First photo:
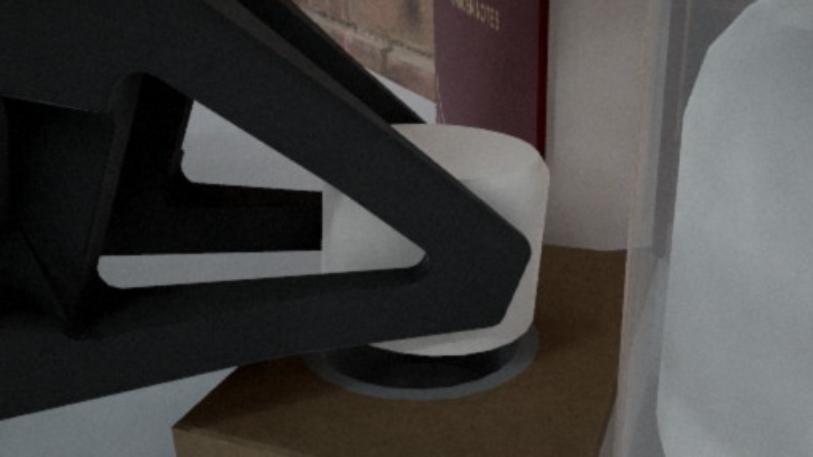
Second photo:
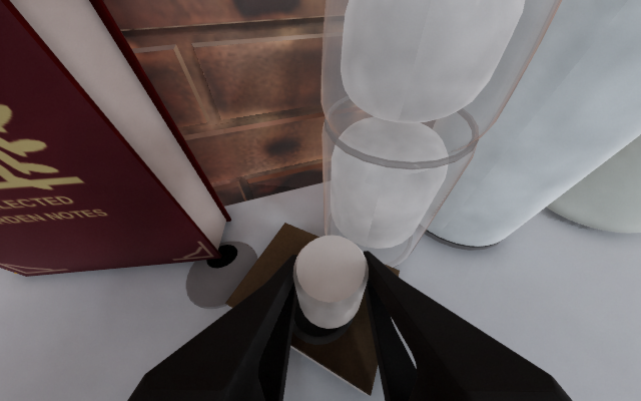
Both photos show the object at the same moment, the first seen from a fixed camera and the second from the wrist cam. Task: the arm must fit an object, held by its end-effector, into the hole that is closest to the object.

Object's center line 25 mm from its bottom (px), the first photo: [432, 171]

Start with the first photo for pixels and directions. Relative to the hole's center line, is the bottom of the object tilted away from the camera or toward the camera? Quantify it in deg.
Toward, 1°
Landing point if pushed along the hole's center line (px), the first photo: [428, 350]
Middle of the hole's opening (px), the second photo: [320, 298]

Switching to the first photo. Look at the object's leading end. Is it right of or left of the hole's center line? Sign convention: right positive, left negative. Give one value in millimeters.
1.9
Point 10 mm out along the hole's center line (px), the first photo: [415, 288]
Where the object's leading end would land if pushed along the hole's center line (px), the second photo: [329, 295]
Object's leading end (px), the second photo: [330, 290]
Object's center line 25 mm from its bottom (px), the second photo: [330, 269]
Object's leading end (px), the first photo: [426, 304]
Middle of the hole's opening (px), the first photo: [417, 335]

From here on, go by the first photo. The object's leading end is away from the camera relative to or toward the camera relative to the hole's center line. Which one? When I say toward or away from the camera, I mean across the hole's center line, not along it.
Toward

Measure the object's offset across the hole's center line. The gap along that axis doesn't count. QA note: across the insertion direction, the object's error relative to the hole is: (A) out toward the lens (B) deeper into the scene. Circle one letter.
A

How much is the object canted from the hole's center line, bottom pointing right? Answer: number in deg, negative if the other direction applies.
-4
